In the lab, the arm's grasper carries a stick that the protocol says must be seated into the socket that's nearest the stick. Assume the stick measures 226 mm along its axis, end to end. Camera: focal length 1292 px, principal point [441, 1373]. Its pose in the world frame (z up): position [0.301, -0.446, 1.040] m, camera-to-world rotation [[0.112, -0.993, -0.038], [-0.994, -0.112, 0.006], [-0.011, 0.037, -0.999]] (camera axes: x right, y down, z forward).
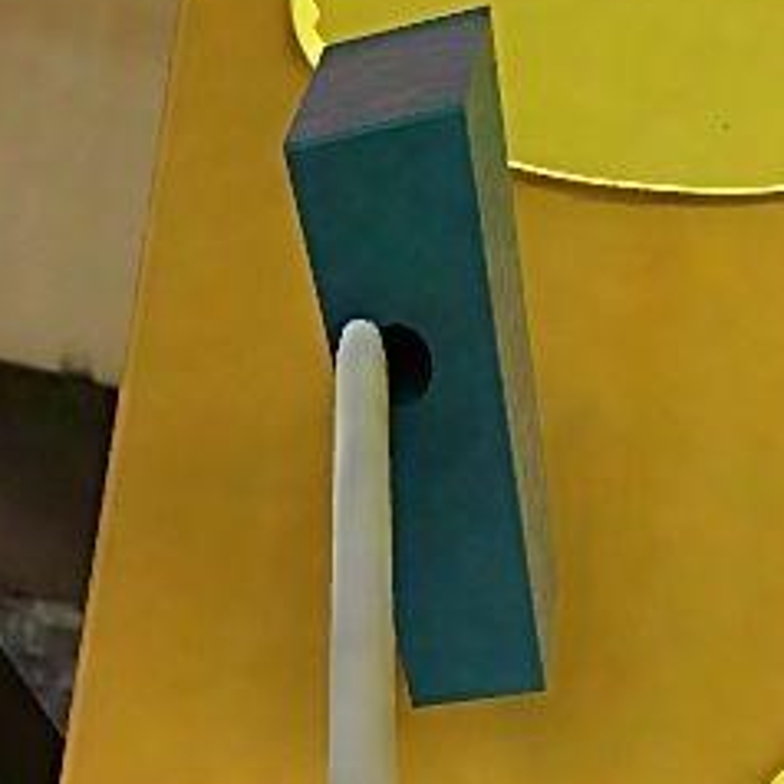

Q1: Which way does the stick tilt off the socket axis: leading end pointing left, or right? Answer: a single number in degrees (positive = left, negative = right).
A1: 11
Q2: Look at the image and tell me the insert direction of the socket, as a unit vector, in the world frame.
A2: [0.85, 0.00, -0.53]
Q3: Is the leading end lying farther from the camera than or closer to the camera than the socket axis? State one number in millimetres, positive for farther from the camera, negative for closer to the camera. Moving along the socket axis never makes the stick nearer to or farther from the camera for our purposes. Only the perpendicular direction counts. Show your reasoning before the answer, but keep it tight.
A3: Leading end at [361, 333], socket at [397, 366]
Gap along the axis ≈ 6.4 mm
Pushed straight in, it lands at [369, 305]
Its miss has a component of 44.1 px closer to the camera
Scale that way ≈ 10.96 px/mm
Offset = 44.1 / 10.96 = 4.0 mm
Final answer: -4.0
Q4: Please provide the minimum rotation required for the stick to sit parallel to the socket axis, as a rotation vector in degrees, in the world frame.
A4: [-4, 14, -7]
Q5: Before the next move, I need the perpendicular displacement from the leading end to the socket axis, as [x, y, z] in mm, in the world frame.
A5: [-2.7, -3.0, -4.3]
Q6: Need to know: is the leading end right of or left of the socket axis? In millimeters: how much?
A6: 4.3 mm left
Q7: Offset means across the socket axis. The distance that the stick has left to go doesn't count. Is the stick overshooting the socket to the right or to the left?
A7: left
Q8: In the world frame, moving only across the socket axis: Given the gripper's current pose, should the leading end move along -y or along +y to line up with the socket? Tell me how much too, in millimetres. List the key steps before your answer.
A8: Move right ≈ 4.3 mm, along [-0.16, -0.96, -0.25]
Move farther from the camera ≈ 4.0 mm, along [-0.51, 0.29, -0.81]
y: 4.3 × -0.96 + 4.0 × 0.29 = -3.0 mm
Final answer: 3.0 mm -y
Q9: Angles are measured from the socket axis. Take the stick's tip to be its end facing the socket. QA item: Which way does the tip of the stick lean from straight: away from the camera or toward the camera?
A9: The tip leans 11° toward the camera.
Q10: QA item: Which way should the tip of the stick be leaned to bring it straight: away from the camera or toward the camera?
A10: The tip should be leaned 11° away from the camera.
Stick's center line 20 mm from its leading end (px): [361, 487]
